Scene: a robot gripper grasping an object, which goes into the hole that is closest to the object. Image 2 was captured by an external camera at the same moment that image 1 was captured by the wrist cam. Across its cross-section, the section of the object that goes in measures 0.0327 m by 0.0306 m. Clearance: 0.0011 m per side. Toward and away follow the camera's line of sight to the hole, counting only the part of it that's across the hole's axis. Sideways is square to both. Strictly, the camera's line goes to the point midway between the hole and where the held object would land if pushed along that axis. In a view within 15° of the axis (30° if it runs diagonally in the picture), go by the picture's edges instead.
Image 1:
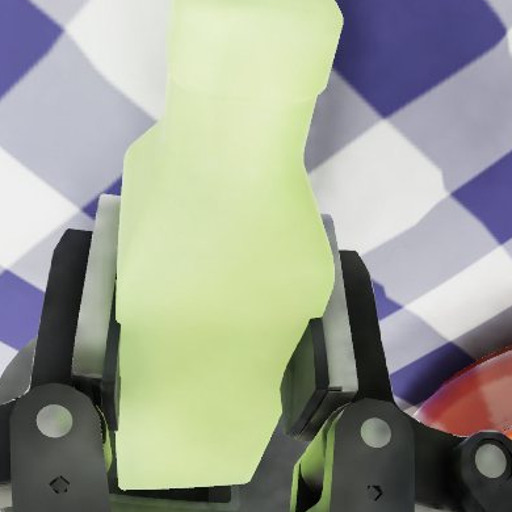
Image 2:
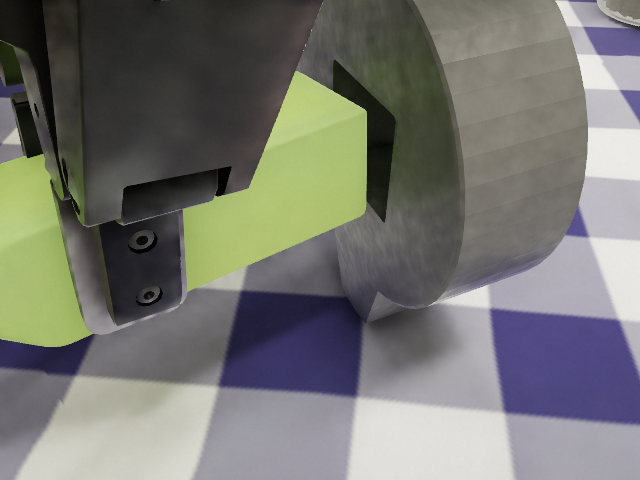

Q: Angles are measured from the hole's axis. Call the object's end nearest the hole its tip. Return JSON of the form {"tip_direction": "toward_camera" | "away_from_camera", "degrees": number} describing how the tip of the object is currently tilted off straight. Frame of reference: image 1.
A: {"tip_direction": "away_from_camera", "degrees": 4}
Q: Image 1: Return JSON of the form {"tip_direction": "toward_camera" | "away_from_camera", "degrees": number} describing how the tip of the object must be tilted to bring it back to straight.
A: {"tip_direction": "toward_camera", "degrees": 4}
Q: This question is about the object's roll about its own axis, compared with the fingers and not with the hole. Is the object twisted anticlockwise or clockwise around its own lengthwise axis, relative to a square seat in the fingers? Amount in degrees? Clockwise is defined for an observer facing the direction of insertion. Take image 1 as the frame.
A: anticlockwise, 6°
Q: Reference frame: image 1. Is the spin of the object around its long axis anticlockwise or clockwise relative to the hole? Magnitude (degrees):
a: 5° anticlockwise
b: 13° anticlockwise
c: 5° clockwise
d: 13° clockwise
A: a
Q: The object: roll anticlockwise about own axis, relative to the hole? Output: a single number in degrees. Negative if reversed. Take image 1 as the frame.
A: 5
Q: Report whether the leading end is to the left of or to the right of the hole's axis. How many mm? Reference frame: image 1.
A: right, 2.1 mm
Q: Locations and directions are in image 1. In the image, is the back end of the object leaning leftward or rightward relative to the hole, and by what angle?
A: Leftward, 8°
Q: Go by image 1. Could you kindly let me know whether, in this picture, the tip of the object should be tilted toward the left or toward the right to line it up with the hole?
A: The tip should be tilted toward the left.
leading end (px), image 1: (178, 438)
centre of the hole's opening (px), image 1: (165, 444)
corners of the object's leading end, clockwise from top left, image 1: (117, 391), (230, 389), (246, 486), (120, 491)
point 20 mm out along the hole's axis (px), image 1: (184, 411)
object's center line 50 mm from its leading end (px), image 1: (198, 329)
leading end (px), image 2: (336, 139)
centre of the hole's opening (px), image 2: (359, 140)
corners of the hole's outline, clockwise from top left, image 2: (332, 55), (395, 118), (386, 225), (332, 157)
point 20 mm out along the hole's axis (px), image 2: (289, 158)
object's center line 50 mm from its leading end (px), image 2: (159, 205)
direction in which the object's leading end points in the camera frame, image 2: [0.84, -0.38, 0.39]
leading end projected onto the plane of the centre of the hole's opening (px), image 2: (356, 134)
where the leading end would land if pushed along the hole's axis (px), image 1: (173, 447)
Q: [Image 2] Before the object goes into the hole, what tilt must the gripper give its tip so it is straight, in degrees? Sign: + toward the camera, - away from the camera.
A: +7°
